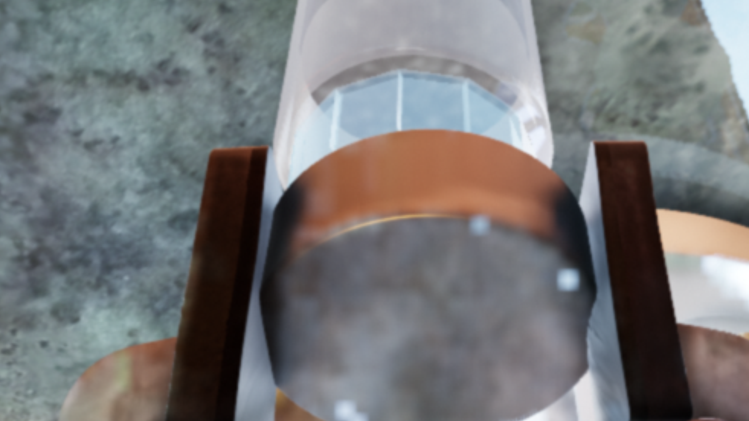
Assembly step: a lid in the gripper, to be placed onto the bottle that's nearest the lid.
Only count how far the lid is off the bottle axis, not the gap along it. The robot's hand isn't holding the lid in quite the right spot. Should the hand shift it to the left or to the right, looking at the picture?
It should shift it to the left.
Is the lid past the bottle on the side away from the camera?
No
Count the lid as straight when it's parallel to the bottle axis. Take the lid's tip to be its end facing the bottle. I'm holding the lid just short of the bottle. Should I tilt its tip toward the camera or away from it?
Toward the camera.
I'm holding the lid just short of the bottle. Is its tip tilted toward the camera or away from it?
Away from the camera.
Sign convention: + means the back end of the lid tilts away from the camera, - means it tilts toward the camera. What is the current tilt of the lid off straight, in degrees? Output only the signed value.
-2
